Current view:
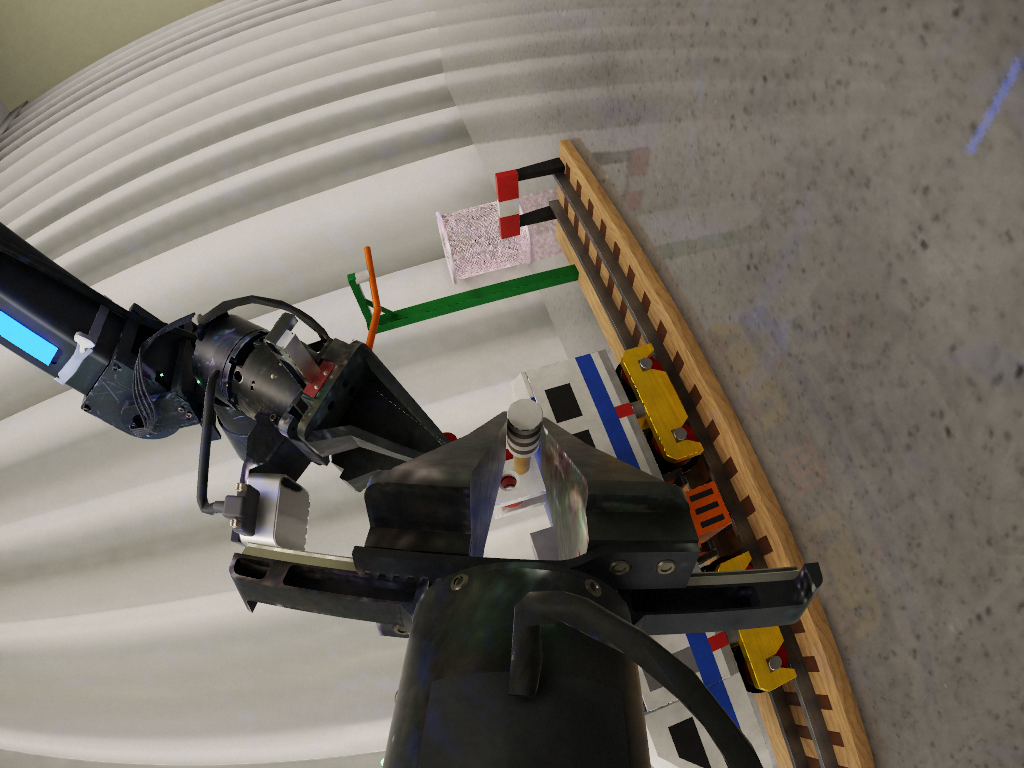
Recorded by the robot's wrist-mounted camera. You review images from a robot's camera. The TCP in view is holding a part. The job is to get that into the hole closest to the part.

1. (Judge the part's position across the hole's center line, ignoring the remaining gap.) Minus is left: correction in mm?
-7 mm
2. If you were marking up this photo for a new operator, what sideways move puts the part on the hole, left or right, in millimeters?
Left, 7 mm
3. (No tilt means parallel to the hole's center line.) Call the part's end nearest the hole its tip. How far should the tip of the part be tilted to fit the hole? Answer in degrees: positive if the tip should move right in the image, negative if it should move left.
+1.5°
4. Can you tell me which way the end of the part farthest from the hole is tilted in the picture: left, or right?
Right
